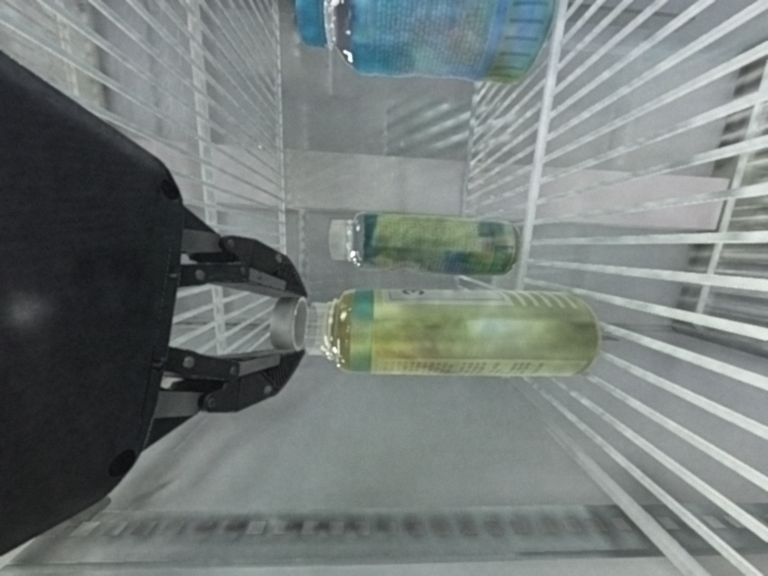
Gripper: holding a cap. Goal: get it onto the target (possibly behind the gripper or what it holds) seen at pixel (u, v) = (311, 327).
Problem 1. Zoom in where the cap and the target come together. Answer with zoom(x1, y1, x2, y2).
zoom(250, 270, 350, 370)
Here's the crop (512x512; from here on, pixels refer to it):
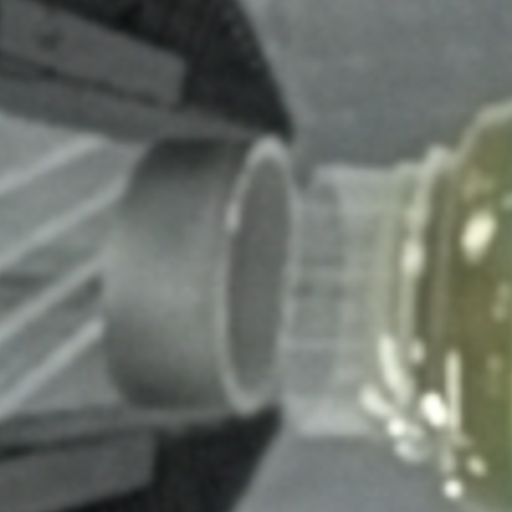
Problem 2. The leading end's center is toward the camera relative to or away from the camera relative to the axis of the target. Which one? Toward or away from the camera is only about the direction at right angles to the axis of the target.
Away
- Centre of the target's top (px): [315, 296]
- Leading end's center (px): [263, 273]
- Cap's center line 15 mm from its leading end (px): [157, 270]
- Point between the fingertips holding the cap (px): [210, 271]
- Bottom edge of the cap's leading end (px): [251, 415]
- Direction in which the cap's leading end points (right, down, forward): [1.00, 0.04, 0.08]
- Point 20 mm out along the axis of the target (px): [157, 292]
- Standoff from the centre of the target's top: 13 mm
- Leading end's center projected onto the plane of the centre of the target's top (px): [351, 276]
